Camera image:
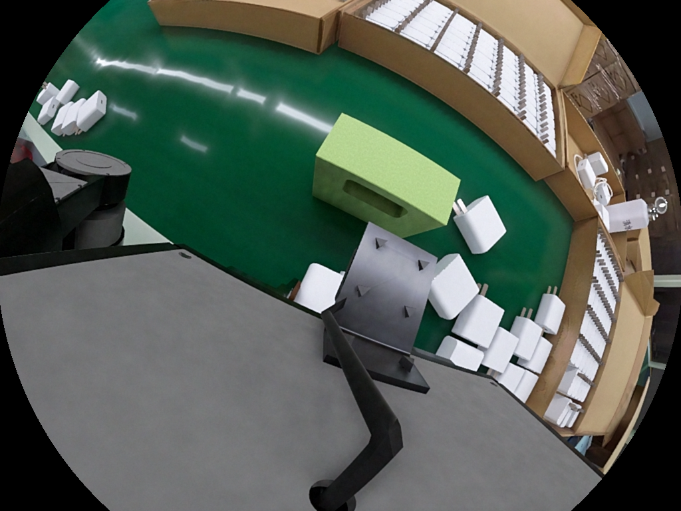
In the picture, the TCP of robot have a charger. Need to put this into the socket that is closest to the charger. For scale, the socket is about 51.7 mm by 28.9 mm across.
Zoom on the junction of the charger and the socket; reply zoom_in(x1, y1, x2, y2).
zoom_in(250, 130, 440, 320)
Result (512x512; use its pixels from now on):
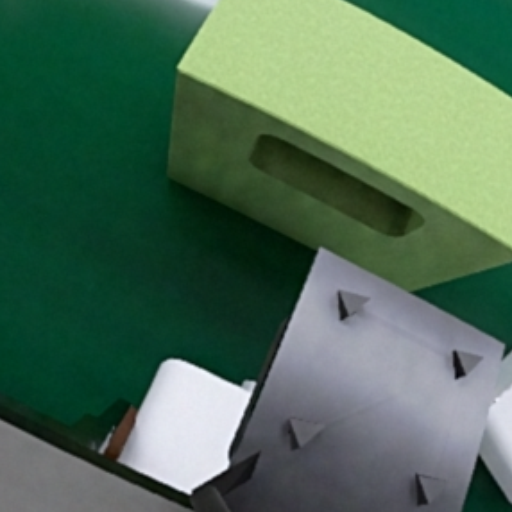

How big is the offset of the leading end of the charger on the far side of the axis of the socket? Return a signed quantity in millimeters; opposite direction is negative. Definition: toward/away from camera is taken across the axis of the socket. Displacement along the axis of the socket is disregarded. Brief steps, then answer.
Leading end at (244, 409), socket at (334, 188)
Gap along the axis ≈ 65.8 mm
Pushed straight in, it lands at (340, 201)
Its miss has a component of 8.8 px away from the camera
Scale that way ≈ 1.25 px/mm
Offset = 8.8 / 1.25 = 7.0 mm
=> 7.0

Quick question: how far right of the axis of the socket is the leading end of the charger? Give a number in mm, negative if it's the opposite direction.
3.0

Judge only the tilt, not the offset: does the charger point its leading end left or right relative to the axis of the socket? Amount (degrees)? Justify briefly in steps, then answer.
Leading end at (244, 409)
10 mm back along its center line: (230, 441)
If it were straight, that would be at (228, 442)
The difference has a component of 1.5 px right
At about 3.69 px/mm, that's 1.5 / 3.69 = 0.4 mm
Its rear end leans asin(0.4 / 10) = 2° that way, so its leading end points left
=> Left, 2°

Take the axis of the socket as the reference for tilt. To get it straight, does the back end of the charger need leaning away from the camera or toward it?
Away from the camera

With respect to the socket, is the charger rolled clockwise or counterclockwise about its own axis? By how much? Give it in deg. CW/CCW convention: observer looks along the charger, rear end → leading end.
Counterclockwise, 1°

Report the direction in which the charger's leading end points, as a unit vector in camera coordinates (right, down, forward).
[0.36, -0.83, 0.43]
